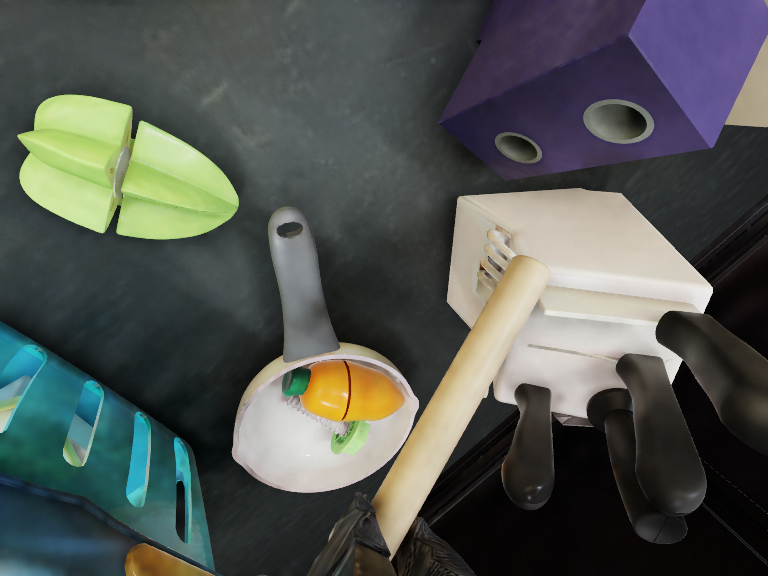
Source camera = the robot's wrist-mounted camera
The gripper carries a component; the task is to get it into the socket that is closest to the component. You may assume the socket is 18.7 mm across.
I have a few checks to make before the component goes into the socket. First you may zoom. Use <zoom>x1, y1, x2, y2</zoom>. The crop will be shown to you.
<zoom>338, 0, 768, 430</zoom>
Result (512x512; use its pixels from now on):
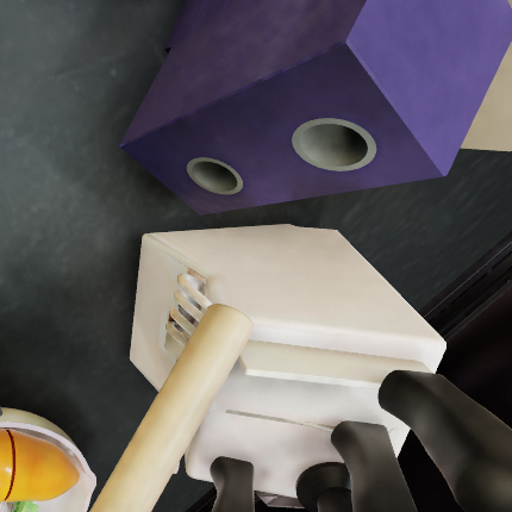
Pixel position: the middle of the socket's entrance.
(332, 146)
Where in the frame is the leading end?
(232, 314)
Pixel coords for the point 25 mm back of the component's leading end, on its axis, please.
(192, 386)
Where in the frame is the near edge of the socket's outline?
(343, 125)
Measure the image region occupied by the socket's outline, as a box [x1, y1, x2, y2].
[299, 123, 367, 166]
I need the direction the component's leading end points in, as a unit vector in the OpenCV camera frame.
[0.51, -0.85, 0.10]
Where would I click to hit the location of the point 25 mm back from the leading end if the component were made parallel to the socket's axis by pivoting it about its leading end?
(195, 388)
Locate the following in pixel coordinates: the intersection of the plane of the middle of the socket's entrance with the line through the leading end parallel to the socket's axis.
(313, 154)
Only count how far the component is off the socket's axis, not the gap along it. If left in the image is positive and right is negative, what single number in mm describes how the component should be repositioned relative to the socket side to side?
-4 mm
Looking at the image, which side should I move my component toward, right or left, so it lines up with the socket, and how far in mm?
Right, 4 mm
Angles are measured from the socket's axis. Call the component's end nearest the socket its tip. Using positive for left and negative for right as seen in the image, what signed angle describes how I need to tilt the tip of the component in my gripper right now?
2°
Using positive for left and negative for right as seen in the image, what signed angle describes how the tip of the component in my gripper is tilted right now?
-2°
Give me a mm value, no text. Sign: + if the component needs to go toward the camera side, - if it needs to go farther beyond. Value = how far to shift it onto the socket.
6
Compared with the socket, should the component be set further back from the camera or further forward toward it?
Further forward
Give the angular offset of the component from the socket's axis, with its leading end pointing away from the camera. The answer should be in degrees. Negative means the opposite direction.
3
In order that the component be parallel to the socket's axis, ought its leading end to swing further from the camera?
no
